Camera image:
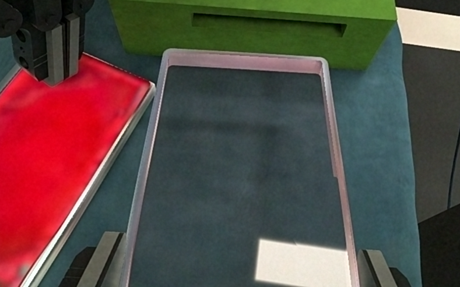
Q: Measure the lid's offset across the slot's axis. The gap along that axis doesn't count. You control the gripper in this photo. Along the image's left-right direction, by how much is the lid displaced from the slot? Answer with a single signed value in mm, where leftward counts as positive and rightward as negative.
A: +11.4 mm
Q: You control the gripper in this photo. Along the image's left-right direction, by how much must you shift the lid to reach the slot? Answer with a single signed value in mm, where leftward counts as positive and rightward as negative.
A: -11.4 mm
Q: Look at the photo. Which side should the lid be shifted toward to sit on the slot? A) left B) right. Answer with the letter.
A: B
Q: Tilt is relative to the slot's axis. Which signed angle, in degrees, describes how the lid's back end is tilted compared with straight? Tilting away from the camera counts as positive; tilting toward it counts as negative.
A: -11°
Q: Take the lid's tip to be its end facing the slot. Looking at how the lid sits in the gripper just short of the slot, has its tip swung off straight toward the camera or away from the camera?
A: Its tip has swung 11° away from the camera.
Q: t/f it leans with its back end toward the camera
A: true
